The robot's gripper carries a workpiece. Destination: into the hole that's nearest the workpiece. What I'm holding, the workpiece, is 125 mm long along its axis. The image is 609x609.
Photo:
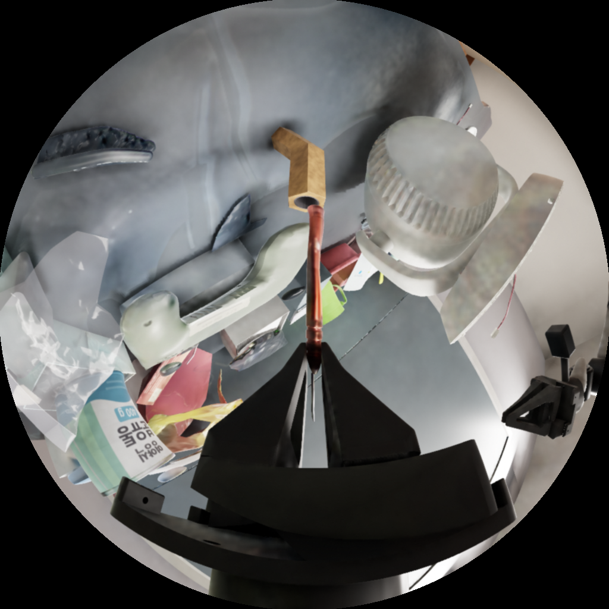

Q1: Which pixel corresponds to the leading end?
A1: [315, 208]

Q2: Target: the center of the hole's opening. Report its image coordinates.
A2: [306, 202]

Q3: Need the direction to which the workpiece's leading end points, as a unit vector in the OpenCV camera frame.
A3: [0.02, -1.00, 0.06]

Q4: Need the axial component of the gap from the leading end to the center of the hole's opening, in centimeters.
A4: 0.26

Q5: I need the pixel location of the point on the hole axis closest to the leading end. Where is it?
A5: [306, 206]

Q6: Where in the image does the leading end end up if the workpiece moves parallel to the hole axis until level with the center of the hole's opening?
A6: [315, 204]

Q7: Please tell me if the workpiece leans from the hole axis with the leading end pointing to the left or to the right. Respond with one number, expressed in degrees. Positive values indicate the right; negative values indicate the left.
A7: 0

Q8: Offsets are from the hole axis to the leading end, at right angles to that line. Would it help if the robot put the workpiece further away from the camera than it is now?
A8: No

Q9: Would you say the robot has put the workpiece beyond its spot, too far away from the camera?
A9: Yes

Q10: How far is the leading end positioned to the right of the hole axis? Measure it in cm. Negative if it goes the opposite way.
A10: 0.55

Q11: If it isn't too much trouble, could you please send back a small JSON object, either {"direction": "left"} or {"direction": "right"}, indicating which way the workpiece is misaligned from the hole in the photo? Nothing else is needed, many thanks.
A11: {"direction": "right"}
